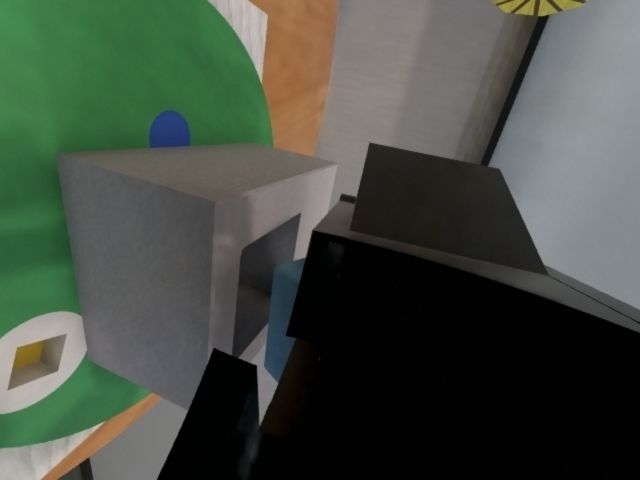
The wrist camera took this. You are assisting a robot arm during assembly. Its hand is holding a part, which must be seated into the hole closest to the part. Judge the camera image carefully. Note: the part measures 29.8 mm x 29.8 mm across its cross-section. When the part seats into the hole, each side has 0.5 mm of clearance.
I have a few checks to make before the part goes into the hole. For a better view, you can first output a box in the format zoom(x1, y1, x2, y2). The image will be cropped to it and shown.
zoom(130, 120, 400, 390)
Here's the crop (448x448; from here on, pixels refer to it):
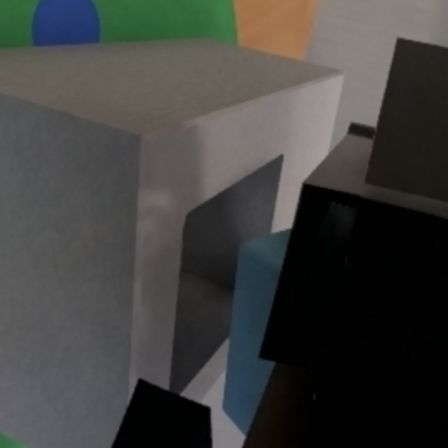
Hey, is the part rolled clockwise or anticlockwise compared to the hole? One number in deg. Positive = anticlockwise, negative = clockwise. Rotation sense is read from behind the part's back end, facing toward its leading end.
3
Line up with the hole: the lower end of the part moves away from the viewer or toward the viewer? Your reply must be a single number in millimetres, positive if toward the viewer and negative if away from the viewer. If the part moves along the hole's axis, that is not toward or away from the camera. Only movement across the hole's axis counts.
4.1
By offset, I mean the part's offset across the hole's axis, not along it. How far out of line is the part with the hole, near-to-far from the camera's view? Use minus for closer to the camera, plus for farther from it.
+4.1 mm
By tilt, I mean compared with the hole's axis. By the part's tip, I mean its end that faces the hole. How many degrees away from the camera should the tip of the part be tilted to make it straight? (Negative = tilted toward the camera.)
-22°
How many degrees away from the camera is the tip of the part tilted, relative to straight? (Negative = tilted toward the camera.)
22°
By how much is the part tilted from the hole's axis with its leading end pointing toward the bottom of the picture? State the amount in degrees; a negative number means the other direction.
-15
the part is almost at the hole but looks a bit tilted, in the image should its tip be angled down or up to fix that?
its tip should be angled down.
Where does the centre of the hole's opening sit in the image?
x=231, y=268
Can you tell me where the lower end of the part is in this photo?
x=304, y=297
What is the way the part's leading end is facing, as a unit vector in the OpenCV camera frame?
[-0.69, -0.41, 0.60]
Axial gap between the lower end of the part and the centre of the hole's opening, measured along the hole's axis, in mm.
11.7 mm
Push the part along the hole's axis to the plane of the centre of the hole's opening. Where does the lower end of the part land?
x=238, y=273
